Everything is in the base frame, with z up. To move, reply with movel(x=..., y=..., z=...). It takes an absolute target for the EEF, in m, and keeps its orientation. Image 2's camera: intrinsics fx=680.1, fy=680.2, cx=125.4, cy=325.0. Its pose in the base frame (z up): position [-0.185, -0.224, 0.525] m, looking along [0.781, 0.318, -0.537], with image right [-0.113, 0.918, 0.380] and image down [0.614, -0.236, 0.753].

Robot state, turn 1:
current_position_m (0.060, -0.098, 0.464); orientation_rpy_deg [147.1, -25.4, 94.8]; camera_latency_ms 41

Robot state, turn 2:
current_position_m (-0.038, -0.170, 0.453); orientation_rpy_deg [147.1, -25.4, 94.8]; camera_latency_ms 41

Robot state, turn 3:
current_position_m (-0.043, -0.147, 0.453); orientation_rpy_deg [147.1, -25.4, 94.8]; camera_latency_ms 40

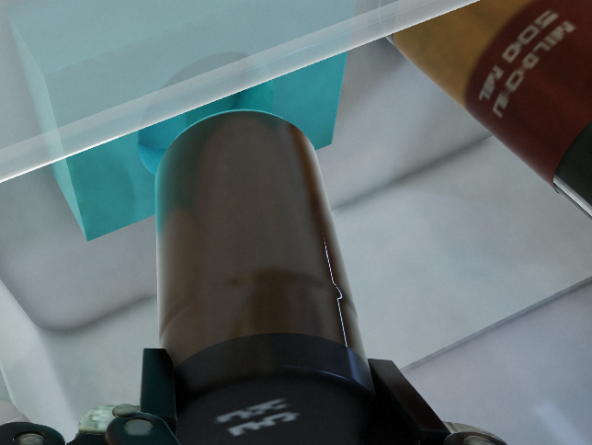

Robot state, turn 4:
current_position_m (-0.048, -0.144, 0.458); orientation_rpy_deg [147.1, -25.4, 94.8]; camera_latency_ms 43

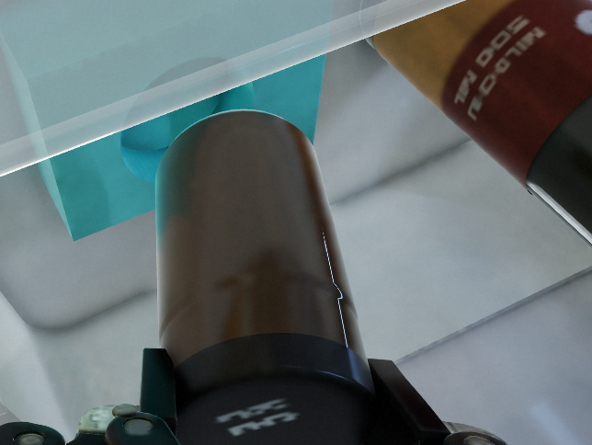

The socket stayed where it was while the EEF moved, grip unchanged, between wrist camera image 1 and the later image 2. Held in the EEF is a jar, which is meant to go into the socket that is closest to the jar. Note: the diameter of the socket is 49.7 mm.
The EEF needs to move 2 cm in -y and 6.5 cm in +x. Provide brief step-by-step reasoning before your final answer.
Now at (-0.048, -0.144, 0.458)
Move by (0.065, -0.020, 0.000)
x: -0.048 + 0.065 = 0.017
y: -0.144 - 0.020 = -0.164
z: 0.458 + 0.000 = 0.458
Answer: movel(x=0.017, y=-0.164, z=0.458)
